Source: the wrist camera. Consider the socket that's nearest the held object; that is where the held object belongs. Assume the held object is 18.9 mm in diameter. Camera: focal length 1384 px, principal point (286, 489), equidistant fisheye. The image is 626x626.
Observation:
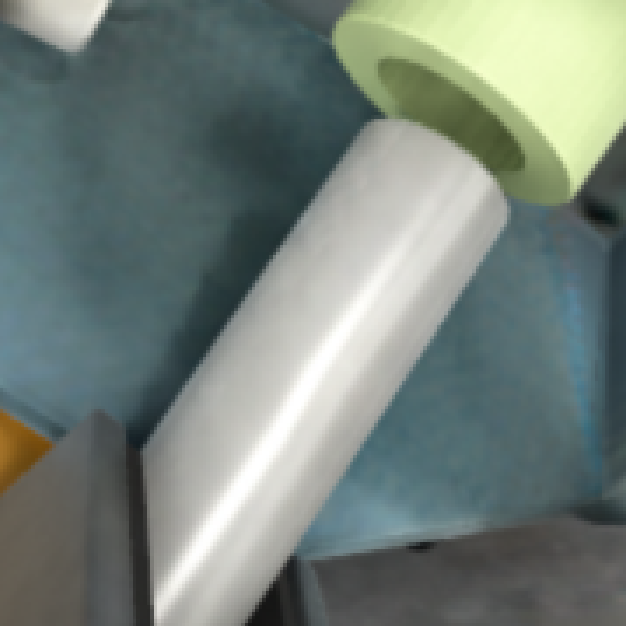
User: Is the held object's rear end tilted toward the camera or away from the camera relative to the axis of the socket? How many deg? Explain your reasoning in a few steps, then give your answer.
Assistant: If it were straight, the held object would be seen about 74° from end-on
It's seen about 68° from end-on
Its rear end leans 74 - 68 = 6° toward the camera, so its leading end points away from the camera
Answer: toward, 6°
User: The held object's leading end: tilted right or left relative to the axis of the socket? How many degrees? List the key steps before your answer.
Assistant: Leading end at (439, 168)
50 mm back along its center line: (188, 544)
If it were straight, that would be at (173, 534)
The difference has a component of 17.1 px right
At about 9.42 px/mm, that's 17.1 / 9.42 = 1.8 mm
Its rear end leans asin(1.8 / 50) = 2° that way, so its leading end points left
Answer: left, 2°
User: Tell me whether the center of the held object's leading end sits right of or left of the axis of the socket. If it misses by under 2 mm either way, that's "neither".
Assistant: right
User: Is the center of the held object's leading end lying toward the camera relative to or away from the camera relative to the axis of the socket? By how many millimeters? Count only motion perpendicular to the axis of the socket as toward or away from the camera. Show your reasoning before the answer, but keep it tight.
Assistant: Leading end at (439, 168), socket at (450, 115)
Gap along the axis ≈ 5.3 mm
Pushed straight in, it lands at (465, 132)
Its miss has a component of 4.2 px away from the camera
Scale that way ≈ 2.73 px/mm
Offset = 4.2 / 2.73 = 1.5 mm
Answer: away, 1.5 mm
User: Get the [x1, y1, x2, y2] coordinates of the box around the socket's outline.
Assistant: [376, 57, 525, 172]
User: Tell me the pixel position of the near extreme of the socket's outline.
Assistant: (467, 91)
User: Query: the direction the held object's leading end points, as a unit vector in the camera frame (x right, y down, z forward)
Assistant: [0.54, -0.83, 0.13]
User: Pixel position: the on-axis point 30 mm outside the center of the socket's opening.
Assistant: (292, 330)
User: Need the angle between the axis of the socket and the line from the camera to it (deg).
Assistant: 72°
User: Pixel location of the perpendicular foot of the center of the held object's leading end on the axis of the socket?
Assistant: (423, 152)
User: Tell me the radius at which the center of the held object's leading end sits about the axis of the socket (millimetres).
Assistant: 2.9 mm
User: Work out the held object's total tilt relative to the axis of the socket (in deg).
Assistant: 7°
